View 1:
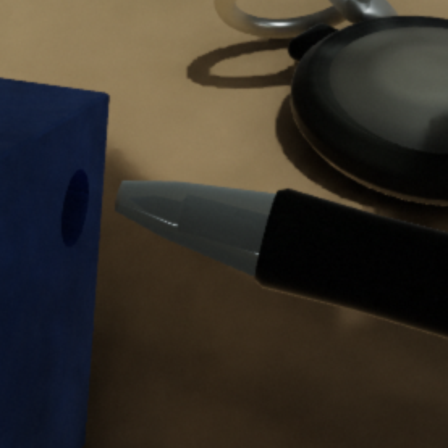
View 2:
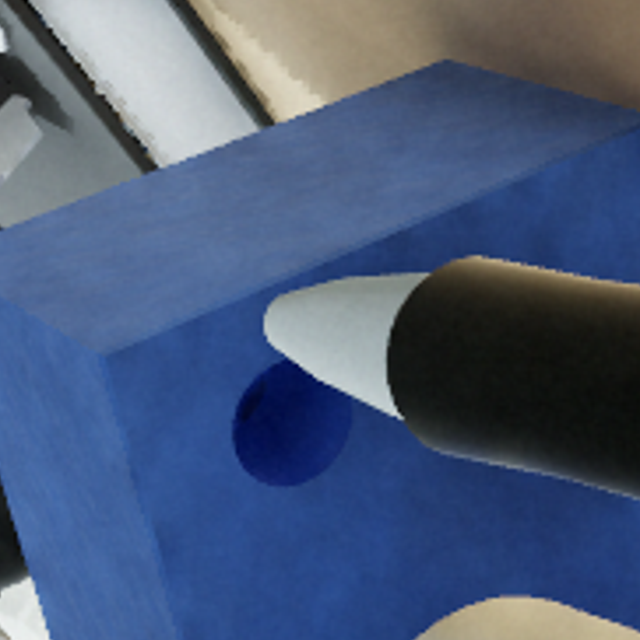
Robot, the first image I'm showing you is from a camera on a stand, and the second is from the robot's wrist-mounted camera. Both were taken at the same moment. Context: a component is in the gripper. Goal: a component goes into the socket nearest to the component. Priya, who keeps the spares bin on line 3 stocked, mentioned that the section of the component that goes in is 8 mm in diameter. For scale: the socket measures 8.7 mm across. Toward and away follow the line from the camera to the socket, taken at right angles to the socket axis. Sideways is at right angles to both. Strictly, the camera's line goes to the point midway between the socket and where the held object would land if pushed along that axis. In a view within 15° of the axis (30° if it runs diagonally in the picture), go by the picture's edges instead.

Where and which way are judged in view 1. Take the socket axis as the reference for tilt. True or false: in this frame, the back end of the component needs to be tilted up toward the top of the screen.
True
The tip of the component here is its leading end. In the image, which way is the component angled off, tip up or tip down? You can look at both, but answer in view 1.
Tip up
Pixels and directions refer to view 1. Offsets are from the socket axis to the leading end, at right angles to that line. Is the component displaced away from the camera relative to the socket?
Yes
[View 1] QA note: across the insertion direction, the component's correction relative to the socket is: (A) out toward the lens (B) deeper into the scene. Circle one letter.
A
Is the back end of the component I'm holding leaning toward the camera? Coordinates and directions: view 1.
No.
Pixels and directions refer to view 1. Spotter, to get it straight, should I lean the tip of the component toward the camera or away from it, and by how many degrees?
Away from the camera, 7°
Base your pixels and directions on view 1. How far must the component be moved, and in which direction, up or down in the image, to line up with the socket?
2.2 mm down
